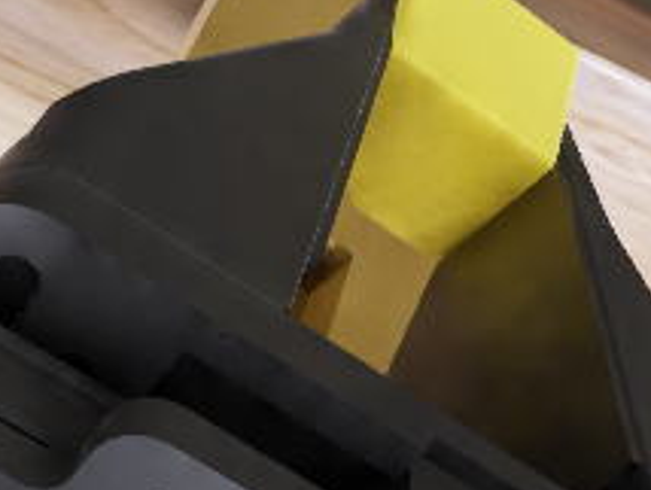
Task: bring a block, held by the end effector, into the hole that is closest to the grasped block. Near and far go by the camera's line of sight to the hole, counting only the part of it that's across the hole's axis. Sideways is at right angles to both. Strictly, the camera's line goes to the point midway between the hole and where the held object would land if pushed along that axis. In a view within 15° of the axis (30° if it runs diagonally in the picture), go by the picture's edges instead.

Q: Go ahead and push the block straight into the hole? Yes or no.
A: No. Twist the block 3° anticlockwise, as seen from its rear end. Then push it straight in.

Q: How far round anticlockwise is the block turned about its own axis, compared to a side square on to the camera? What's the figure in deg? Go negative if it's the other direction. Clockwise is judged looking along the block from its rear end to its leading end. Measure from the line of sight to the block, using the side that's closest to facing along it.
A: 16
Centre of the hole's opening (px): (263, 271)
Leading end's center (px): (385, 156)
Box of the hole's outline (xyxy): [158, 168, 354, 381]
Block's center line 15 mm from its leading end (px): (451, 91)
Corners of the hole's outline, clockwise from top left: (215, 168), (354, 253), (313, 381), (158, 293)
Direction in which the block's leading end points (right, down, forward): [-0.56, 0.53, 0.64]
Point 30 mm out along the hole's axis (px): (369, 166)
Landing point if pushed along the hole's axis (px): (267, 272)
